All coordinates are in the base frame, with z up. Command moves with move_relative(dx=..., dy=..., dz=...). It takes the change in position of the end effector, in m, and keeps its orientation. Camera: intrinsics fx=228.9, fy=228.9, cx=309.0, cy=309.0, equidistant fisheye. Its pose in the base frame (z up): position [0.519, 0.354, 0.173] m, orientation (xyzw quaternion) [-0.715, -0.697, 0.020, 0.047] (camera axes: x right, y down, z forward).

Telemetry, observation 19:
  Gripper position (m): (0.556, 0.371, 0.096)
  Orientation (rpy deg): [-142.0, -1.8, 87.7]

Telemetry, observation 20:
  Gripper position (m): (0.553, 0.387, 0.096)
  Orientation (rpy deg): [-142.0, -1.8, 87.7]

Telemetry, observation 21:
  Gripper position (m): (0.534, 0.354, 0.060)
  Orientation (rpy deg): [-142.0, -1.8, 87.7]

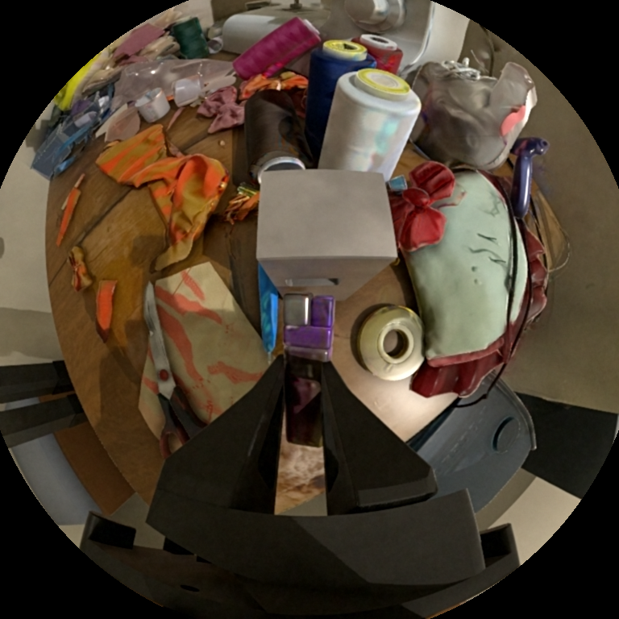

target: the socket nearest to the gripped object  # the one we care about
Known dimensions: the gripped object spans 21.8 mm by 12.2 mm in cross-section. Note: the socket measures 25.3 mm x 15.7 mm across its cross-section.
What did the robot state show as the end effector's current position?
(0.534, 0.354, 0.060)

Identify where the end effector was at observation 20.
(0.553, 0.387, 0.096)
